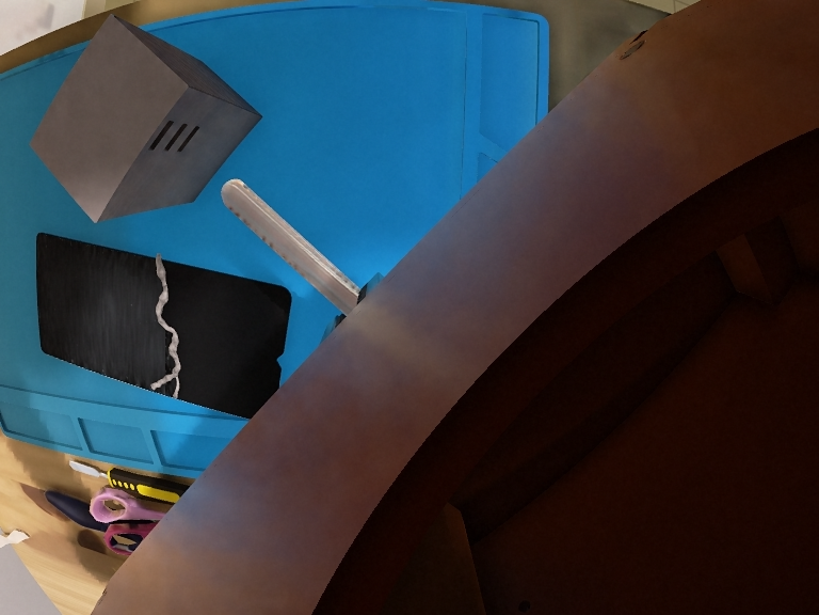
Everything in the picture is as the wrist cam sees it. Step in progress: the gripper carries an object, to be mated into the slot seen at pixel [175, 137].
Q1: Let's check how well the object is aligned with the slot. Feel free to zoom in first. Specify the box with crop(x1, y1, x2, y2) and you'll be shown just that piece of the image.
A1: crop(160, 80, 330, 250)
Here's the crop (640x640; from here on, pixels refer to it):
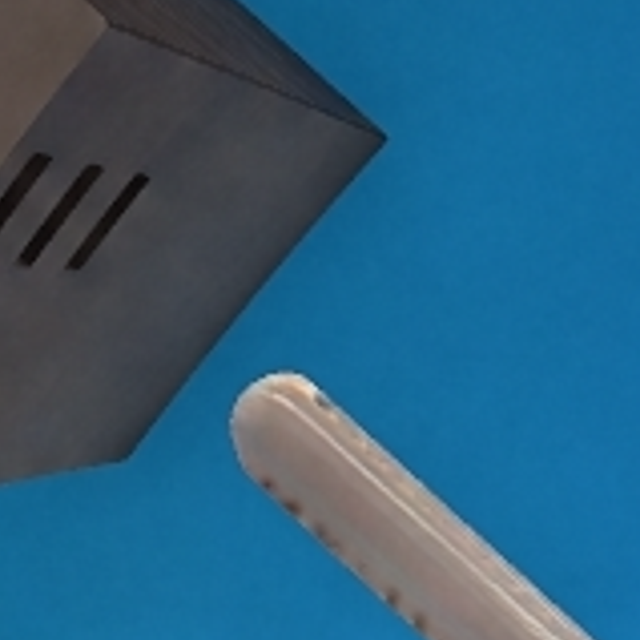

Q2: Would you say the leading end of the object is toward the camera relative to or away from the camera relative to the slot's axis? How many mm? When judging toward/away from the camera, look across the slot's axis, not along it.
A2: away, 7.6 mm

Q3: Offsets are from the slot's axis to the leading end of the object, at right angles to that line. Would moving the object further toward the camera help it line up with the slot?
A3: Yes

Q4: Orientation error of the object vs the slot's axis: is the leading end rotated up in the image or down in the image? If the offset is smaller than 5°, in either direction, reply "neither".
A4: neither
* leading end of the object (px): (245, 391)
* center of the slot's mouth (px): (58, 216)
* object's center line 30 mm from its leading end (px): (484, 612)
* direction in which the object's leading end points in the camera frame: [-0.71, -0.66, -0.24]
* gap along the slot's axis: 22.6 mm
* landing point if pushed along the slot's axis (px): (84, 236)
